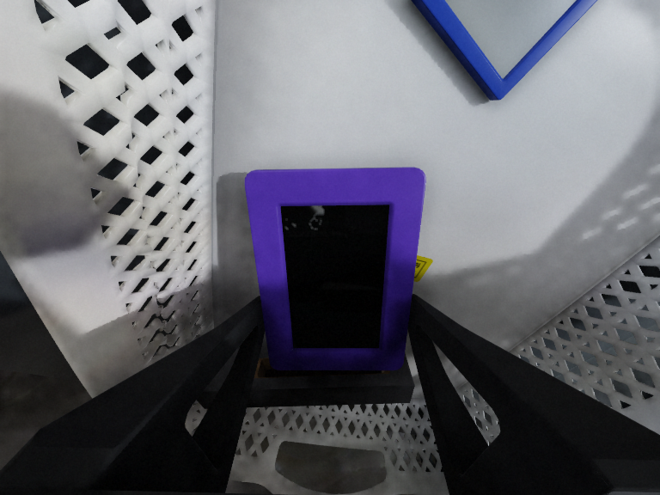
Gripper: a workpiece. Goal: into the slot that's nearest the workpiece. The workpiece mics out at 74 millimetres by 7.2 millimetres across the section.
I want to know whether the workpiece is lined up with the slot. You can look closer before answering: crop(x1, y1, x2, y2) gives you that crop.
crop(230, 100, 560, 430)
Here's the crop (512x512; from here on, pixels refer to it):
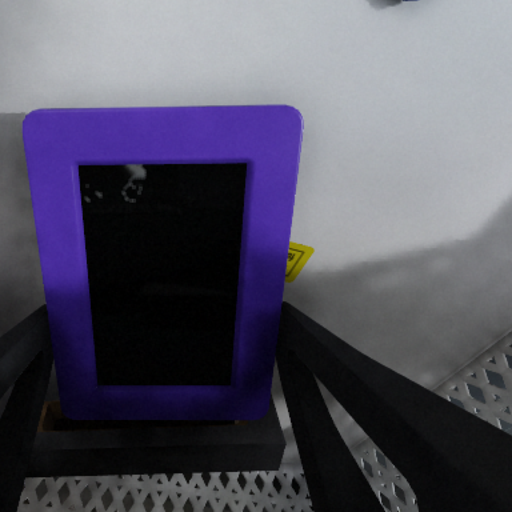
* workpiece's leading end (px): [164, 413]
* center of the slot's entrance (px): [139, 412]
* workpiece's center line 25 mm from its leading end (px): [163, 357]
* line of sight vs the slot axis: 29 degrees
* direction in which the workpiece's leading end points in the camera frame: [0.02, 0.94, 0.33]
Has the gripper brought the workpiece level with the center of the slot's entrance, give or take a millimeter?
no
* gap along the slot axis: 12.4 mm
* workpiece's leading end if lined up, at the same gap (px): [136, 395]
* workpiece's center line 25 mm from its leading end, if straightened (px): [159, 372]
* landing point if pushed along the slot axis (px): [166, 430]
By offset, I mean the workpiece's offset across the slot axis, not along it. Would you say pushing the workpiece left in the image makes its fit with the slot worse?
No
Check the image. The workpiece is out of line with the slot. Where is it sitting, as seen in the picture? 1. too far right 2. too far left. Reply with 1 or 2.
1
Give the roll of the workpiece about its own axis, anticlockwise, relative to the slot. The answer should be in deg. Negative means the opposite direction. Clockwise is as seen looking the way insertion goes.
0
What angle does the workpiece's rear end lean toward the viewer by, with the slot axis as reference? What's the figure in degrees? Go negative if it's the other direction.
-13
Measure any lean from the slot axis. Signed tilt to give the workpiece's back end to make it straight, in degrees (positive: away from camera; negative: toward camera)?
-13°
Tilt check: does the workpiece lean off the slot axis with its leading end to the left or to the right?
left
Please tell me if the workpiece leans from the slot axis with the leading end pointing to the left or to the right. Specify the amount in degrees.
5 degrees left
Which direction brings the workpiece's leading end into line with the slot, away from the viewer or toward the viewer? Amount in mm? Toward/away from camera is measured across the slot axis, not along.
8.9 mm away
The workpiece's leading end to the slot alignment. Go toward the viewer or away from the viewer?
away
